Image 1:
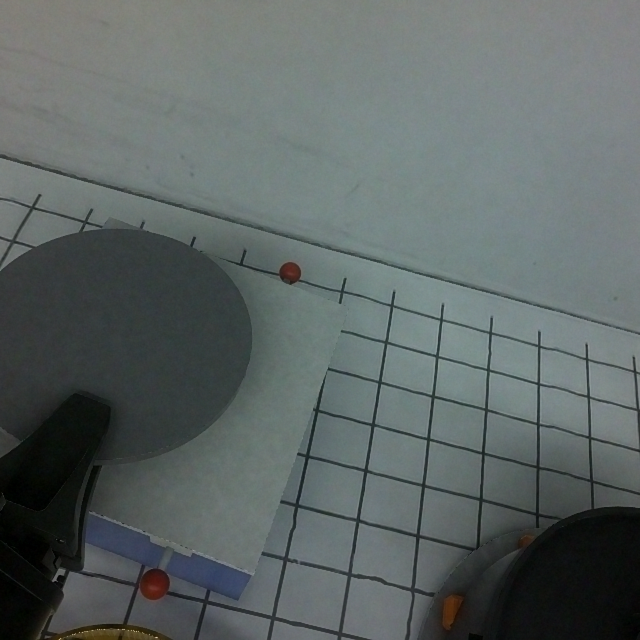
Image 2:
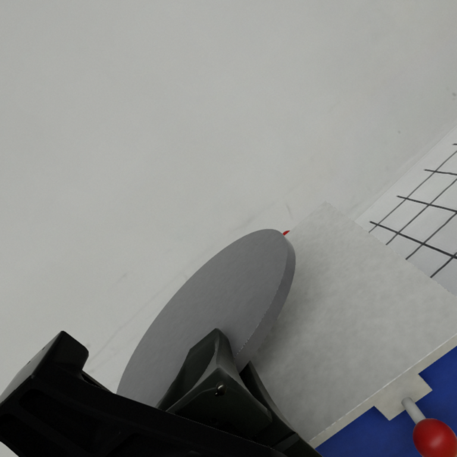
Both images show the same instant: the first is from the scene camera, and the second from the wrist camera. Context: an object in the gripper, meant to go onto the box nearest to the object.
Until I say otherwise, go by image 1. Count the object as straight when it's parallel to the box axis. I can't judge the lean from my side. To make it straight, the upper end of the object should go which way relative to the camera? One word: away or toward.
toward

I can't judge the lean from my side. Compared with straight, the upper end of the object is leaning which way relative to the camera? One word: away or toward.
away

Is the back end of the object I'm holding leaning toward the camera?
No.

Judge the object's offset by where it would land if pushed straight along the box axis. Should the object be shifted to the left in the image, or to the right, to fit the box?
It should be shifted to the right.

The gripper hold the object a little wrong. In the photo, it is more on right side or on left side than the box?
Left side

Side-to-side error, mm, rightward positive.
-31 mm
